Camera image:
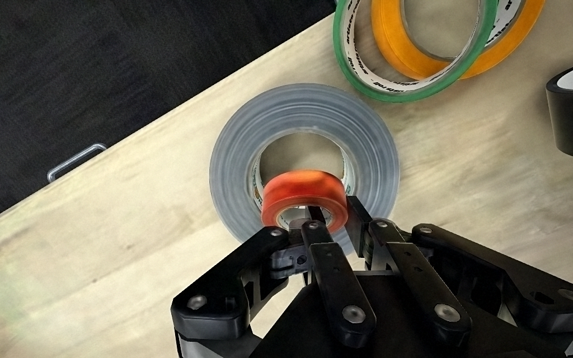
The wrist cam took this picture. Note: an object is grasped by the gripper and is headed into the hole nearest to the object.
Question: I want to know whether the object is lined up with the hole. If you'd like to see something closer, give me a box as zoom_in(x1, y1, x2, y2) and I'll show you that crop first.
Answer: zoom_in(210, 60, 400, 250)
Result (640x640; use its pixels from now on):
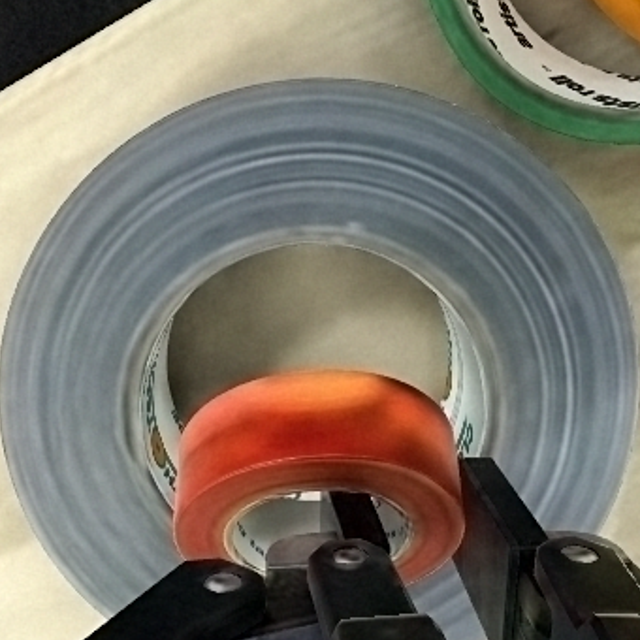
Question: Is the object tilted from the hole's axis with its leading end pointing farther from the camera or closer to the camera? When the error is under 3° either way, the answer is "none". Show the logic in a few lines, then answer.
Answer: Leading end at [315, 455]
10 mm back along its center line: [318, 498]
If it were straight, that would be at [317, 476]
The difference has a component of 26.3 px farther from the camera
At about 4.85 px/mm, that's 26.3 / 4.85 = 5.4 mm
Its rear end leans asin(5.4 / 10) = 33° that way, so its leading end points closer to the camera
Final answer: Closer
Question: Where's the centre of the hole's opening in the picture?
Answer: [311, 419]
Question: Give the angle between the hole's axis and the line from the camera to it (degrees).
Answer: 20°
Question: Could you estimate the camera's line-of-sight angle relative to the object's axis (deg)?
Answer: 55°
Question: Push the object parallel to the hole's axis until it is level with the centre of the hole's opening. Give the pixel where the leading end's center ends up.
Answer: [313, 423]
